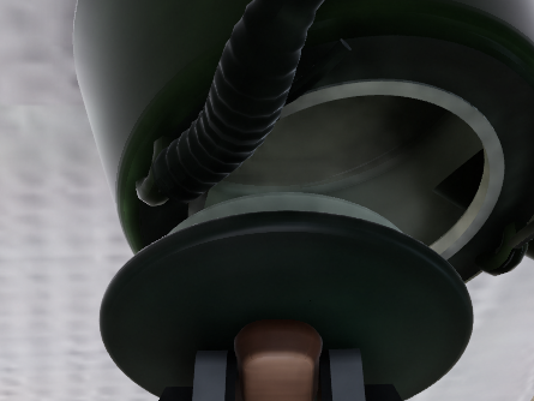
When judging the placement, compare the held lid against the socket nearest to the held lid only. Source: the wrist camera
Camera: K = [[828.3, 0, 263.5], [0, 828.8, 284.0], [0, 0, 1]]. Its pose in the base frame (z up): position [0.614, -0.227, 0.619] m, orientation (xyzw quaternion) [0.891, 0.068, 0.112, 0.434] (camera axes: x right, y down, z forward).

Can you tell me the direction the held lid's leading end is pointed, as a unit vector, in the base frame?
[0.14, 0.05, -0.99]
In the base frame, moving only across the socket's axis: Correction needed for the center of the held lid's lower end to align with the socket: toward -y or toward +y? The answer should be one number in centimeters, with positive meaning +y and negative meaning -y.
0.4
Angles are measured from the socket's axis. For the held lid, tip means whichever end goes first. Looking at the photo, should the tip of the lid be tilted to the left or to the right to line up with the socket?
To the left.
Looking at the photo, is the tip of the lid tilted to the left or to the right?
To the right.
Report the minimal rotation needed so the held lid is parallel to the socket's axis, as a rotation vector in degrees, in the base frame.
[-3, 8, 0]
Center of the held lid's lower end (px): [284, 279]
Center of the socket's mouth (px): [347, 209]
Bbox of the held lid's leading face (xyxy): [151, 188, 419, 349]
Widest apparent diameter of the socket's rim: 294 px
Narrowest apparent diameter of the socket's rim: 191 px
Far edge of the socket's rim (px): [362, 291]
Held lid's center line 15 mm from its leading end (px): [285, 352]
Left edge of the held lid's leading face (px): [156, 293]
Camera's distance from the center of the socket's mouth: 15.6 cm
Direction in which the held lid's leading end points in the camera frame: [0.01, -0.81, 0.59]
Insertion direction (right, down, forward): [-0.14, -0.79, 0.60]
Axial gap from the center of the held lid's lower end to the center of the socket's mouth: 1.4 cm
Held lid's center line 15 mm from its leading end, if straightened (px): [299, 350]
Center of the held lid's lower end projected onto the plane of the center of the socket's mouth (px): [273, 219]
